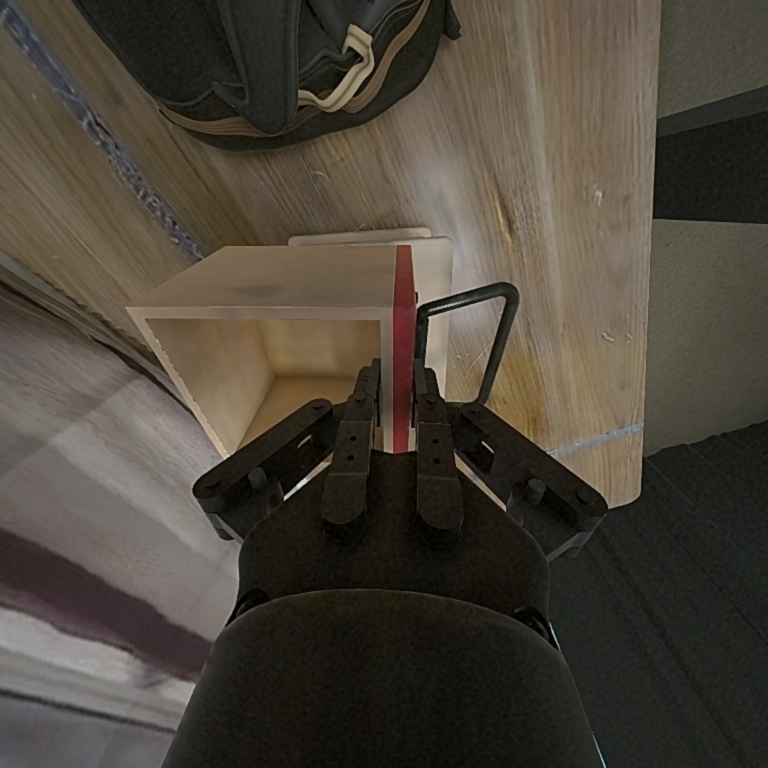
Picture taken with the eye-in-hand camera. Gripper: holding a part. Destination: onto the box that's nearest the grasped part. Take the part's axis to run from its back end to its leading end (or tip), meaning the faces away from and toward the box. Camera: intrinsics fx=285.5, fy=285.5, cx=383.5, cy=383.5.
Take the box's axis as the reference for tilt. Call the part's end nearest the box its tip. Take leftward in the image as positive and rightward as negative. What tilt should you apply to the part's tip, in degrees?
2°
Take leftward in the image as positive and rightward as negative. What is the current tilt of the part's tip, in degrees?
-2°
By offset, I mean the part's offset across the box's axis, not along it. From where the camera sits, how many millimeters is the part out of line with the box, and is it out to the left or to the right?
28.5 mm, to the left
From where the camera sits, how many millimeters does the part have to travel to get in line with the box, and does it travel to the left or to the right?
28.5 mm, to the right
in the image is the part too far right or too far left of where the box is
too far left
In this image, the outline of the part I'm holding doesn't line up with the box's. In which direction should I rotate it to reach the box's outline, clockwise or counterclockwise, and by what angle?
Counterclockwise, 3°.
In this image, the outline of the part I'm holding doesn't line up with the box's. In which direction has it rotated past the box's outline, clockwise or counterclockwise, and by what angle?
Clockwise, 3°.
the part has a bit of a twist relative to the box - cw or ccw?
cw
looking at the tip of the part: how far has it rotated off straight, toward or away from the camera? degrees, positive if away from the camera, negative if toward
-9°
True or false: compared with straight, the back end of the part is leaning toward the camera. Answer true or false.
false
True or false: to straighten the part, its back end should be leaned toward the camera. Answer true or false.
true
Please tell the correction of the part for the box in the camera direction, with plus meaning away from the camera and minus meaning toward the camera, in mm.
+13.5 mm
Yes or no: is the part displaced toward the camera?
Yes
